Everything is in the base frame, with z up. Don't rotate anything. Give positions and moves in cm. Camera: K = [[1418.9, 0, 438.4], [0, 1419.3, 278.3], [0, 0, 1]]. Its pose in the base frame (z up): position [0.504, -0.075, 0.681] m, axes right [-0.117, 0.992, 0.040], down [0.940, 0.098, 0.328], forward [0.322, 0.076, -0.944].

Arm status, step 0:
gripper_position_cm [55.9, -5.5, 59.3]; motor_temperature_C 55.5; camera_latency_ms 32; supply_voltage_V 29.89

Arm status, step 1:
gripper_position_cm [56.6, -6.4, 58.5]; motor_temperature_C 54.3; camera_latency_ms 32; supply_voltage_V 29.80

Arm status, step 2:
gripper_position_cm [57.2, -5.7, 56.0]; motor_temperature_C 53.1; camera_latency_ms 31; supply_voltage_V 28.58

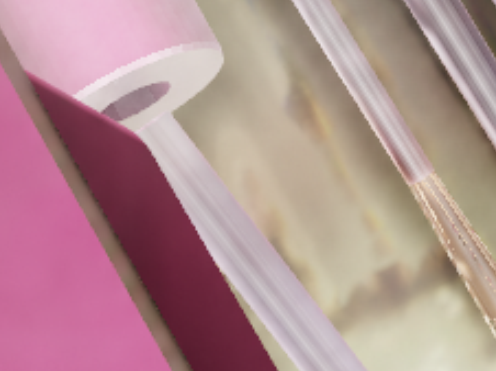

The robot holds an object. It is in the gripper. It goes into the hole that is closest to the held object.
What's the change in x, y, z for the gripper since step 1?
[0.6, 0.7, -2.5]
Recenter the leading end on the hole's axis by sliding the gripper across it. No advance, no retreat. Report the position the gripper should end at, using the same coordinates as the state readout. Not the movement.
[57.2, -5.7, 55.9]
